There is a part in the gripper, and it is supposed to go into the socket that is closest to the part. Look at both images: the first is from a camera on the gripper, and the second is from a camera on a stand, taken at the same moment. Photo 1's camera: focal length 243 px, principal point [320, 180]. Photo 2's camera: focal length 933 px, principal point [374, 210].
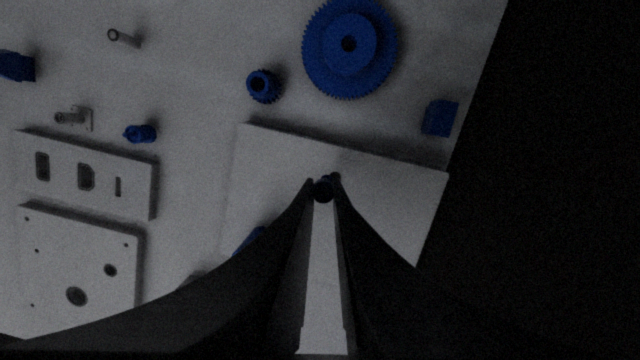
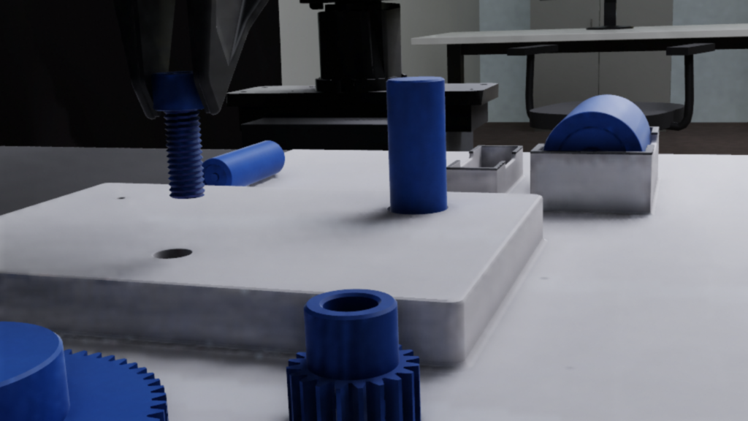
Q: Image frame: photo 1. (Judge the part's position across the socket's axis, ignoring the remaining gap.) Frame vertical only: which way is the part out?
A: Toward the top
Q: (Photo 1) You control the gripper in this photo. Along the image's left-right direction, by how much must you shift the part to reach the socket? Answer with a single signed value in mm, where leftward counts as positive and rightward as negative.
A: -5.2 mm
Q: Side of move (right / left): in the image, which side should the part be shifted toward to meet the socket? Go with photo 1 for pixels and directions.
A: Right
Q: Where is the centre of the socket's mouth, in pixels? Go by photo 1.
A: [334, 178]
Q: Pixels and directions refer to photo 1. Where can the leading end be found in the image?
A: [326, 180]
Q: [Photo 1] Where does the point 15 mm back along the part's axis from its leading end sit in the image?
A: [324, 186]
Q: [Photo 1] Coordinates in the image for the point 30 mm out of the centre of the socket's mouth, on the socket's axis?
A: [333, 189]
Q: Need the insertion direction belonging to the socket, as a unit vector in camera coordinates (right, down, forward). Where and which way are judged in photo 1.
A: [0.09, -0.22, 0.97]
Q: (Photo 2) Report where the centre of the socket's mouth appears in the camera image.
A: [172, 253]
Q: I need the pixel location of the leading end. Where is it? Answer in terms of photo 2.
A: [187, 196]
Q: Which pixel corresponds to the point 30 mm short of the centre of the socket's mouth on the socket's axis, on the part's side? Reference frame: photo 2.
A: [161, 126]
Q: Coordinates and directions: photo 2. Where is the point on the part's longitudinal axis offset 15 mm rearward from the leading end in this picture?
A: [182, 131]
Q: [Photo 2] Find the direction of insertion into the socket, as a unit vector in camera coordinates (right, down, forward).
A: [0.04, 0.98, 0.21]
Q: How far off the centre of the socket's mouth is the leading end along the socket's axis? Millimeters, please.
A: 14.0 mm
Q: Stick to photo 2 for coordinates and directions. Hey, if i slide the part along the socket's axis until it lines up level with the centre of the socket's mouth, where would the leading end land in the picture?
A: [192, 254]
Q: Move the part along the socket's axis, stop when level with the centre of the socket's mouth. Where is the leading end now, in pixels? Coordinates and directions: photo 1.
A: [327, 176]
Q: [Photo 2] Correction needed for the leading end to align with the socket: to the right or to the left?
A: Left
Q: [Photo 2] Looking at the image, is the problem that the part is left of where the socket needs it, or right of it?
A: It's right of it.
